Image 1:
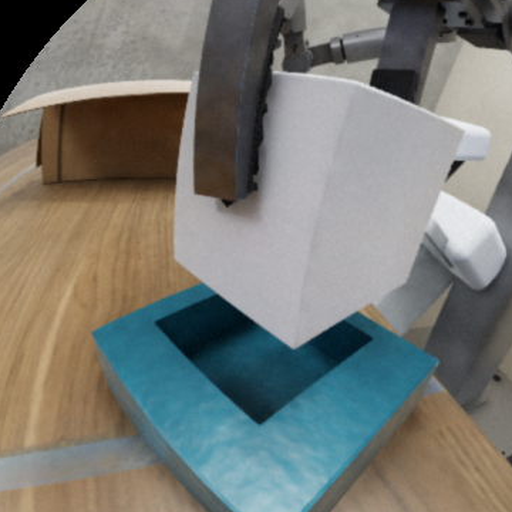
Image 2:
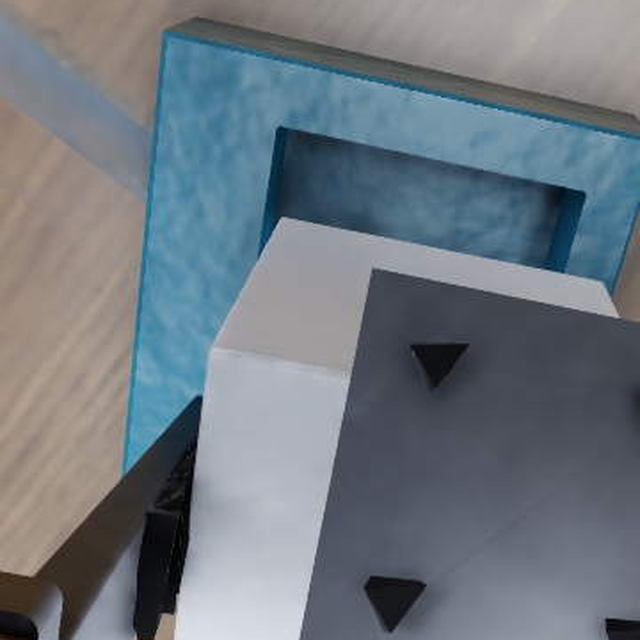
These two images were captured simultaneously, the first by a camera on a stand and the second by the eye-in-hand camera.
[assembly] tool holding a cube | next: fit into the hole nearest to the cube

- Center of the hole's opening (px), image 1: (263, 329)
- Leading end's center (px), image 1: (292, 269)
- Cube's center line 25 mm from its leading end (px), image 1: (305, 205)
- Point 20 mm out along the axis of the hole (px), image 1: (267, 288)
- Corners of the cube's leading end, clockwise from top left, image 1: (173, 260), (294, 225), (406, 283), (293, 351)
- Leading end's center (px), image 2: (412, 393)
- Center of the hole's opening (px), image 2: (402, 304)
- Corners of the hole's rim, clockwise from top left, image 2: (276, 125), (587, 192), (510, 457), (235, 406)
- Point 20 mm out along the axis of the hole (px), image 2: (400, 337)
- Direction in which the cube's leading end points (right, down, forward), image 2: [0.01, -0.42, 0.91]
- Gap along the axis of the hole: 30.6 mm
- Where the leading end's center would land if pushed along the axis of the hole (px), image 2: (414, 337)
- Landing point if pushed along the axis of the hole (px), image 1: (283, 334)

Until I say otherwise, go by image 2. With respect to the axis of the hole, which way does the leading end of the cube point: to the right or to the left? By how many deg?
Right, 1 deg

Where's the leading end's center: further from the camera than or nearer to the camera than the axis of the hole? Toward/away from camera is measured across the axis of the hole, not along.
Further

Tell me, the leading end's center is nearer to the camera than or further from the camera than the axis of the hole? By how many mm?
Further, 8.2 mm

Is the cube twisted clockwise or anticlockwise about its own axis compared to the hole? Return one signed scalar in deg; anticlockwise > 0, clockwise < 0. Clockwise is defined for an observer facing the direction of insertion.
0

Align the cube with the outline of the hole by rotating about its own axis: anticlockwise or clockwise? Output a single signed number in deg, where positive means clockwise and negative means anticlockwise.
0

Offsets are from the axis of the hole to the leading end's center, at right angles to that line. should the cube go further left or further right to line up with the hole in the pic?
further left

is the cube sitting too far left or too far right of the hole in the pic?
too far right
